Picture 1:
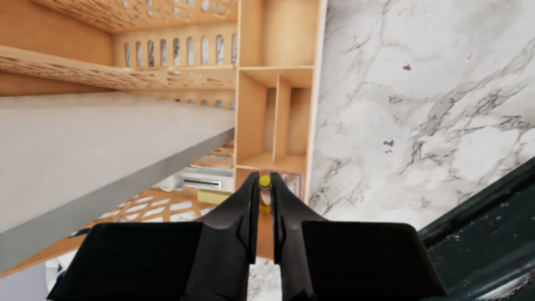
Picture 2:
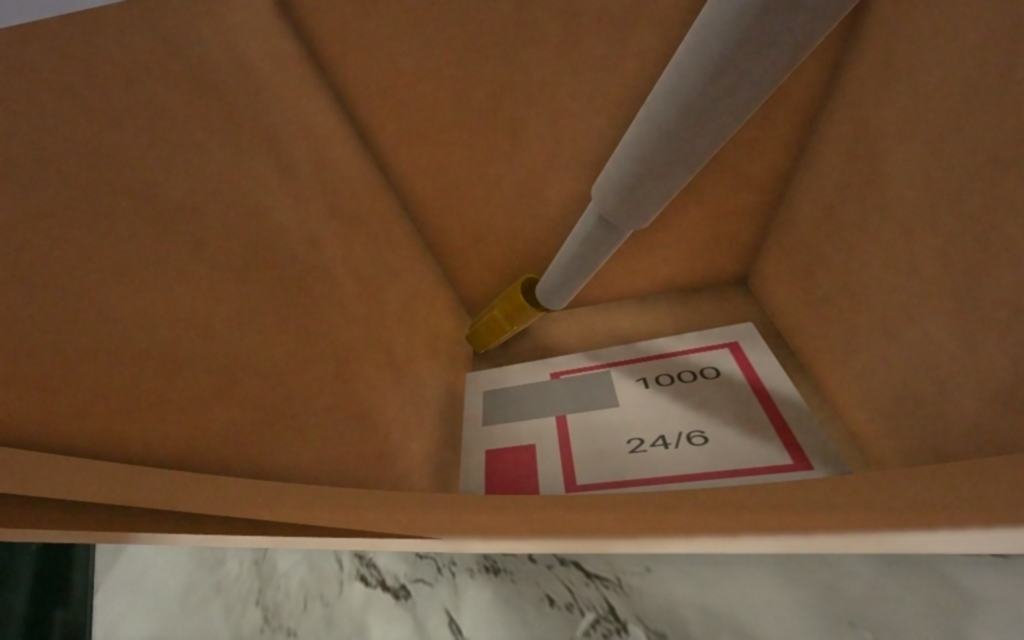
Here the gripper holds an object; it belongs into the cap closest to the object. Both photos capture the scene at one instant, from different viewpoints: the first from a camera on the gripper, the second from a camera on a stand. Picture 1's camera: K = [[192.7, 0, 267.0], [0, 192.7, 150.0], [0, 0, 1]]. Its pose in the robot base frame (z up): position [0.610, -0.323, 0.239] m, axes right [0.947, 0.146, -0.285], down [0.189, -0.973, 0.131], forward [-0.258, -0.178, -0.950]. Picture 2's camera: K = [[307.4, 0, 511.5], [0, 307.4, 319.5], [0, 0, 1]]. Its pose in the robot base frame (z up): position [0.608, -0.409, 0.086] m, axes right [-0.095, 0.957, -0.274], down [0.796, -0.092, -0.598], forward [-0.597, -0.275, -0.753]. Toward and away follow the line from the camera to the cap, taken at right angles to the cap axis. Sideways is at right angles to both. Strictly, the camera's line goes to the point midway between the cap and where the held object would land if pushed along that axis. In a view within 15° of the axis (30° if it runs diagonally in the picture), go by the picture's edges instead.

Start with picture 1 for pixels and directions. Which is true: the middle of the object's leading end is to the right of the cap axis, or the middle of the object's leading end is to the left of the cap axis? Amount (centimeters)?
Right, 0.27 cm
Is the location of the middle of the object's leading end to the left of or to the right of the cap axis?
Right
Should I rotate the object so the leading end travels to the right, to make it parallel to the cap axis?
No
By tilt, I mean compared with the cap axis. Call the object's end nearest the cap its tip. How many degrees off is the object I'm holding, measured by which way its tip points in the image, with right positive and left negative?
2°
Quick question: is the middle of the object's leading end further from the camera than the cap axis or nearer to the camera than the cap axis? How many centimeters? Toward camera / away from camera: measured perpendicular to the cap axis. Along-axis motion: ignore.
Further, 0.06 cm
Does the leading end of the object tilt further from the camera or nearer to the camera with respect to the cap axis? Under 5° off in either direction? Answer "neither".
Further
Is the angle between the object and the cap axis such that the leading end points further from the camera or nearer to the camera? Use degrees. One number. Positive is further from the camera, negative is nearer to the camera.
14
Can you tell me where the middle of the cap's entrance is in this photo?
(264, 203)
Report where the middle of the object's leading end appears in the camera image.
(267, 201)
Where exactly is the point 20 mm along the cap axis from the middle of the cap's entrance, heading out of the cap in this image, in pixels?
(265, 196)
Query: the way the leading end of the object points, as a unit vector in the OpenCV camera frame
[0.02, 0.38, 0.92]
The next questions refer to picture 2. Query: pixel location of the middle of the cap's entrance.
(536, 292)
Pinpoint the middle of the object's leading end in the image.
(552, 294)
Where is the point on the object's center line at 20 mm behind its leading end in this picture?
(600, 231)
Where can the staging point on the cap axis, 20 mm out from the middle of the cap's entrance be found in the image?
(597, 243)
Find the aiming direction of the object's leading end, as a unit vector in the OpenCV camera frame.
[-0.27, 0.43, 0.86]
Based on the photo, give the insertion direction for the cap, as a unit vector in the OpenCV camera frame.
[-0.49, 0.37, 0.79]
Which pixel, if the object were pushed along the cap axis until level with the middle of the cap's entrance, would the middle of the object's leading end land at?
(539, 303)
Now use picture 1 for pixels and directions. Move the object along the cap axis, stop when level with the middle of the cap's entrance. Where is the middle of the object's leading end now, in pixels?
(267, 202)
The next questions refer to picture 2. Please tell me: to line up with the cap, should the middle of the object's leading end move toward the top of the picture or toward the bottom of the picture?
Up
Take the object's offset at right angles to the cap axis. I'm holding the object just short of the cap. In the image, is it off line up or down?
down
